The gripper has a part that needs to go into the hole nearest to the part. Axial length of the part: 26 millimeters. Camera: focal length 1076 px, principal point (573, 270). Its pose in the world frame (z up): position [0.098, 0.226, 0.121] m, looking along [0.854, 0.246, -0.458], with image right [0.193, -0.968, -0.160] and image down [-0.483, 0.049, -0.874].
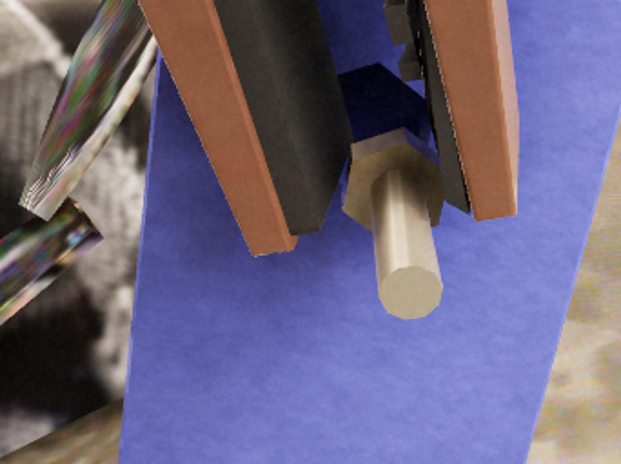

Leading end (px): (393, 176)
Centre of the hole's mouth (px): (366, 129)
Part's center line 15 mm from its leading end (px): (402, 238)
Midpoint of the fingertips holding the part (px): (395, 173)
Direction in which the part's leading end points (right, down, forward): [-0.20, -0.49, 0.85]
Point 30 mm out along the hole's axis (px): (371, 218)
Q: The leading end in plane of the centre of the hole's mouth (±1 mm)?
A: No
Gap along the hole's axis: 19.7 mm
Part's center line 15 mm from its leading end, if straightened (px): (399, 228)
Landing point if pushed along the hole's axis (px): (387, 123)
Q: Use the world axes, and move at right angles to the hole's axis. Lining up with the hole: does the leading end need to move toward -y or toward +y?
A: +y
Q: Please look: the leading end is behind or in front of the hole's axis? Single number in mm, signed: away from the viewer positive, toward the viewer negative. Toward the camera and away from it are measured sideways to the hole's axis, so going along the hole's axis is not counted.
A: -0.6
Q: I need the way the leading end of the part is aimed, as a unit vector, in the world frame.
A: [0.92, 0.38, 0.08]
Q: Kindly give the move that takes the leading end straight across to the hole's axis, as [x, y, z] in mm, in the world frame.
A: [-1.1, 2.6, -0.1]
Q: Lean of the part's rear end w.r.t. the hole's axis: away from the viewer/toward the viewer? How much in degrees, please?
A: 4° away
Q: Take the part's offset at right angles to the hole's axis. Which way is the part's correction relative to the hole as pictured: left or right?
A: Left
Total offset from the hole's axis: 2.8 mm
